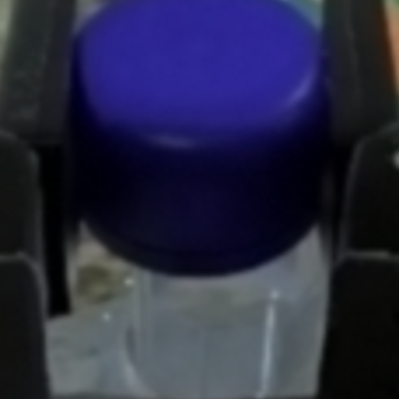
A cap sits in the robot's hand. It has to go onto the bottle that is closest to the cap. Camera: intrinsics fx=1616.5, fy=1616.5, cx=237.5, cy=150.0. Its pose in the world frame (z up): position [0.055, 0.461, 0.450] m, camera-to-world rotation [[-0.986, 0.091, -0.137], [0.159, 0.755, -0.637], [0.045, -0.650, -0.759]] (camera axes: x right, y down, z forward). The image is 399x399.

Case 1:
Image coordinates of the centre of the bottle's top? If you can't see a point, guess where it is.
(228, 260)
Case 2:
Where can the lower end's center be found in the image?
(201, 183)
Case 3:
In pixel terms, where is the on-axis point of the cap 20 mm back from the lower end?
(197, 51)
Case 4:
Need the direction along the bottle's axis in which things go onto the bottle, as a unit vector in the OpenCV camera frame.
[-0.05, 0.65, 0.76]
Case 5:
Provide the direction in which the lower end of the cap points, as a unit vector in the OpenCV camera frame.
[0.01, 0.71, 0.70]
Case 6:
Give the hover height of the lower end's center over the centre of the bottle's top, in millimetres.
13 mm
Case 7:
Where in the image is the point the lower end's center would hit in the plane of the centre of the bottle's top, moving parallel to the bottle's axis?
(198, 249)
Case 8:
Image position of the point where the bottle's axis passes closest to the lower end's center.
(233, 193)
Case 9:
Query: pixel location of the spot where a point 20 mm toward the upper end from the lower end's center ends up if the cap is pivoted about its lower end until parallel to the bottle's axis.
(206, 62)
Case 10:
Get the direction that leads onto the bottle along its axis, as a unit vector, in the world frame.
[0.00, 0.00, -1.00]
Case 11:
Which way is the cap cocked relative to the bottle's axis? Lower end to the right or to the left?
Right
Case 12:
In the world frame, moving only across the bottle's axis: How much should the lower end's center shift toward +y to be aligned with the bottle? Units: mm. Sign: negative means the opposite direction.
2
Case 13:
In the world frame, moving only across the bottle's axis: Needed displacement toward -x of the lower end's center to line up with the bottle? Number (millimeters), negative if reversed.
3
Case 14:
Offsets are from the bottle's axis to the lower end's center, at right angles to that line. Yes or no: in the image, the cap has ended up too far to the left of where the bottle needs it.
Yes
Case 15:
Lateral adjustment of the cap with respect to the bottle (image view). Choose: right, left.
Right
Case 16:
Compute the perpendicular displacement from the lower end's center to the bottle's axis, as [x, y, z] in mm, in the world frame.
[-3.4, 2.0, 0.0]
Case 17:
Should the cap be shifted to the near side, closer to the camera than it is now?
Yes
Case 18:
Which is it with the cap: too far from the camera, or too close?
Too far from the camera, 1 mm.
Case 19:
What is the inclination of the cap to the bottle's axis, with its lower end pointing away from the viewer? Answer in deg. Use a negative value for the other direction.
-5
